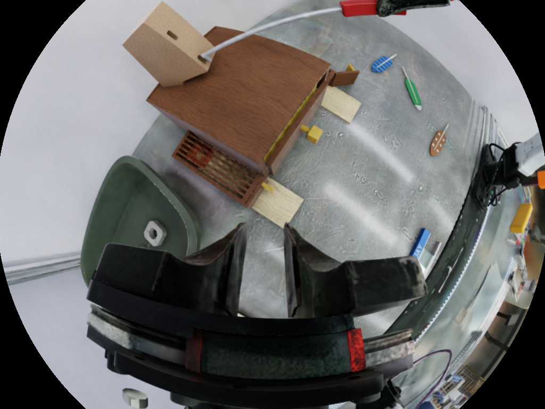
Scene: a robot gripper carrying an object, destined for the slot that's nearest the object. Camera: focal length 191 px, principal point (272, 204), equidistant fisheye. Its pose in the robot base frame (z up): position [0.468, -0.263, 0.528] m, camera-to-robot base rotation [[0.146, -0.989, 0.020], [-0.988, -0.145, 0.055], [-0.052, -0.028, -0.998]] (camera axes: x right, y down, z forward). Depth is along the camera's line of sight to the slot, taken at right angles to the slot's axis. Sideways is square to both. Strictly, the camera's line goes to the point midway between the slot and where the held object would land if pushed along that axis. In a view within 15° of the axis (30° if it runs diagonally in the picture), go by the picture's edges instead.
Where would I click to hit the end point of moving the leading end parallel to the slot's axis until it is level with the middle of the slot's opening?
(202, 59)
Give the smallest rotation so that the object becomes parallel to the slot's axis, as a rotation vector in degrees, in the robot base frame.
[-2, -5, -13]
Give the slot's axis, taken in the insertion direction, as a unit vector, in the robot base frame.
[0.00, 0.94, -0.35]
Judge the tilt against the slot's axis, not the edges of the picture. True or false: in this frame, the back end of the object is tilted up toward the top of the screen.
True
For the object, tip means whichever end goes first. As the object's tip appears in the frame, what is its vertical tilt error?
Tip tilted down
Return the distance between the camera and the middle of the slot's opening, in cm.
27.0 cm
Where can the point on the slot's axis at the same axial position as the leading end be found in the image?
(205, 58)
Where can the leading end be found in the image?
(205, 58)
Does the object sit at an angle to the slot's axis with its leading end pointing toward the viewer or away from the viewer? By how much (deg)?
12.2° toward
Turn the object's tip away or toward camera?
away
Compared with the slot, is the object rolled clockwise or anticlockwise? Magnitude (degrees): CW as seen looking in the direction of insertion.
Can't tell exactly from this view: probably between 26.0° clockwise and 2.0° anticlockwise. A closer look or another angle would help.
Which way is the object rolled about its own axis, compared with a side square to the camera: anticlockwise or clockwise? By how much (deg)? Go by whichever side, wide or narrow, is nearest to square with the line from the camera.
Can't tell exactly from this view: probably between 7.0° anticlockwise and 35.0° anticlockwise. I'd look again from closer, or from another side.
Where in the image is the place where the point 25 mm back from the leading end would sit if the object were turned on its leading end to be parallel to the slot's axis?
(220, 52)
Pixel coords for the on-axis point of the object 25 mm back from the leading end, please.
(221, 49)
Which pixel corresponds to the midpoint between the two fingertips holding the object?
(371, 3)
